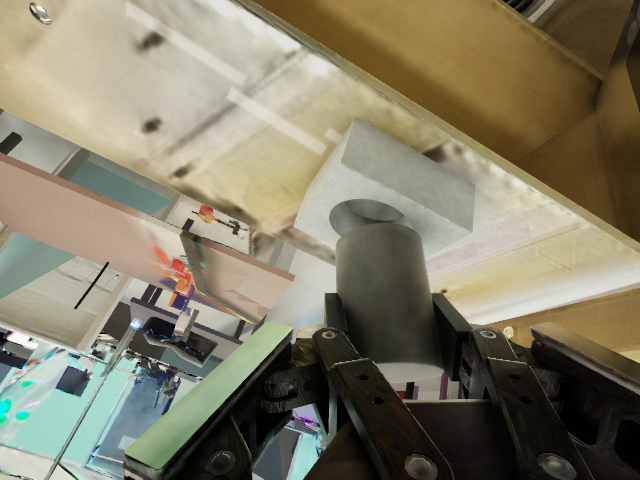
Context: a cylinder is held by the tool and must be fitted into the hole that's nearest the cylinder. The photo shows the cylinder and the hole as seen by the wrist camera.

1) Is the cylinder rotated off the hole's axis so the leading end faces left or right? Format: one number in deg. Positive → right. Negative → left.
-15
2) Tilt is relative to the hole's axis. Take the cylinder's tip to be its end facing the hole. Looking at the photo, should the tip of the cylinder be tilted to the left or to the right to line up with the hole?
To the right.
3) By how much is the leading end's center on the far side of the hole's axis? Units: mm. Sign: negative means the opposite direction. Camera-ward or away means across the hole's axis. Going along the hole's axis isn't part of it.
-1.1
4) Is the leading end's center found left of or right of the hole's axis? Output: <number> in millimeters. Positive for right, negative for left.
6.7
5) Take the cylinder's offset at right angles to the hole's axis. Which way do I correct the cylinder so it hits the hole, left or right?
left
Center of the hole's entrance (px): (369, 226)
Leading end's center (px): (378, 246)
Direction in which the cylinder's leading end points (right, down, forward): [0.01, -0.85, 0.52]
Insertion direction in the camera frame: [0.27, -0.82, 0.51]
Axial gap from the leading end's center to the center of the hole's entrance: 11.4 mm
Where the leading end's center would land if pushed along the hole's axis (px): (382, 228)
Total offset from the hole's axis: 6.8 mm
